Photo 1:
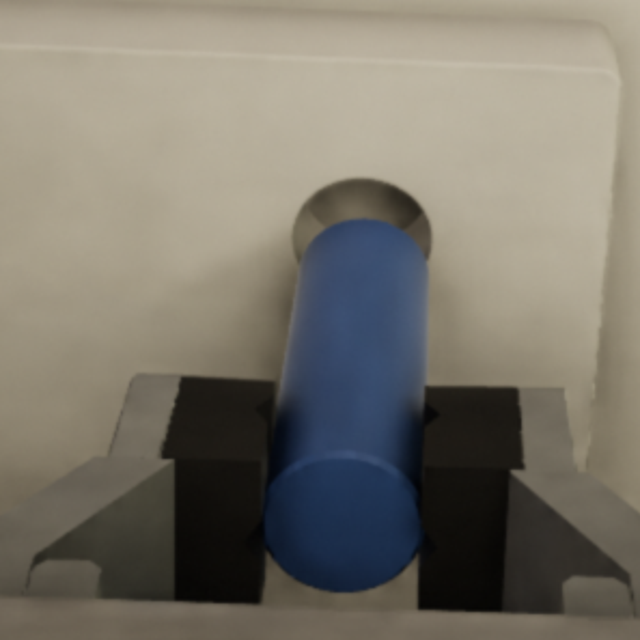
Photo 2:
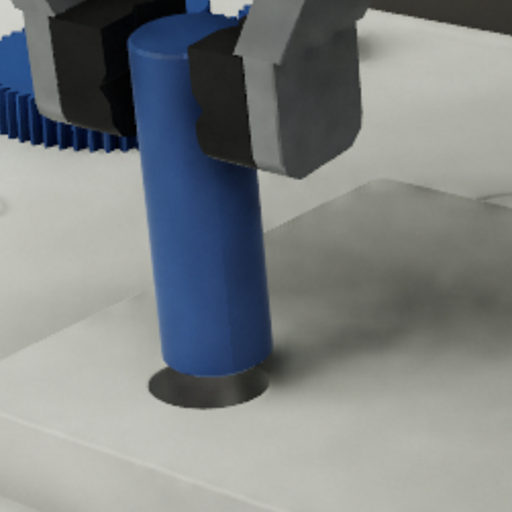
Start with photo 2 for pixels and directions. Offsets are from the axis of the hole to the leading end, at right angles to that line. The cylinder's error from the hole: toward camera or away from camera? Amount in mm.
Away from camera, 2.4 mm.

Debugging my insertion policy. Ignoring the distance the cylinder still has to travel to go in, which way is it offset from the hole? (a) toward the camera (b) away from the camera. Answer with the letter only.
b

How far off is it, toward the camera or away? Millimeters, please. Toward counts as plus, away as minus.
-2.4 mm

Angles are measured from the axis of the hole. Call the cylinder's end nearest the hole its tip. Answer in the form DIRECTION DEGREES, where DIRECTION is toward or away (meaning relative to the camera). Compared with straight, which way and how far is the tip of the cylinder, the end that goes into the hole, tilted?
away 4.0

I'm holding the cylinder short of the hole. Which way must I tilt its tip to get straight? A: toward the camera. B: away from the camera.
A

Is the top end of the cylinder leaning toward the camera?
Yes

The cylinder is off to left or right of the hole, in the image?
Right

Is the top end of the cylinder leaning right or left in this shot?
Left.

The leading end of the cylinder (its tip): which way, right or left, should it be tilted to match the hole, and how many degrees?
Left, 3.0°
